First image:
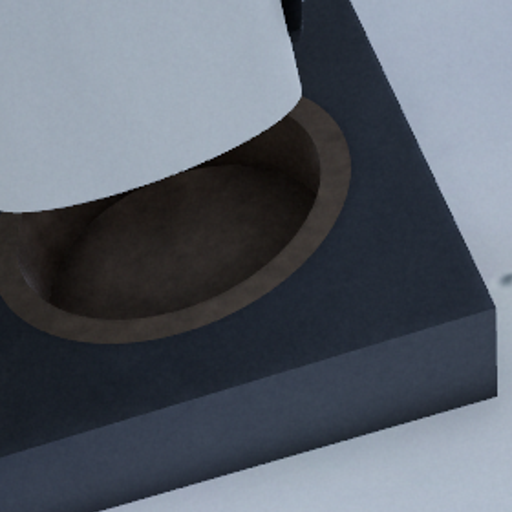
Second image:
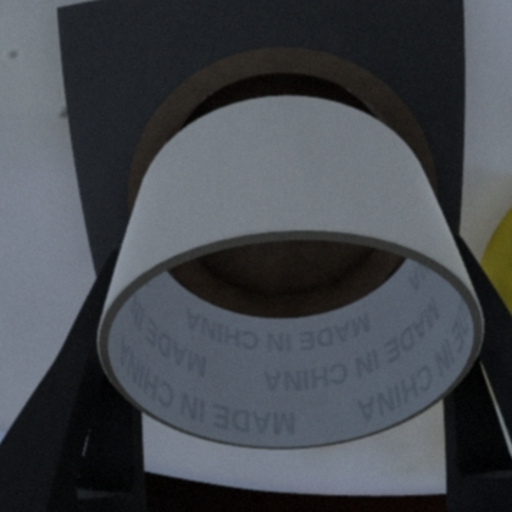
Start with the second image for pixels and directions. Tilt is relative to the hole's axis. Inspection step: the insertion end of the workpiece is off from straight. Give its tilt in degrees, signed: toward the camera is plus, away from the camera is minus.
21°

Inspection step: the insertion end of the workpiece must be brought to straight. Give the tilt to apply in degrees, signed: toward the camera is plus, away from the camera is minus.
-21°

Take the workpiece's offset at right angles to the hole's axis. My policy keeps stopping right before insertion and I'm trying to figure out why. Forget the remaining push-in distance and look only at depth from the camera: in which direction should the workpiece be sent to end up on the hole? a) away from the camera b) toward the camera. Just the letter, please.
b
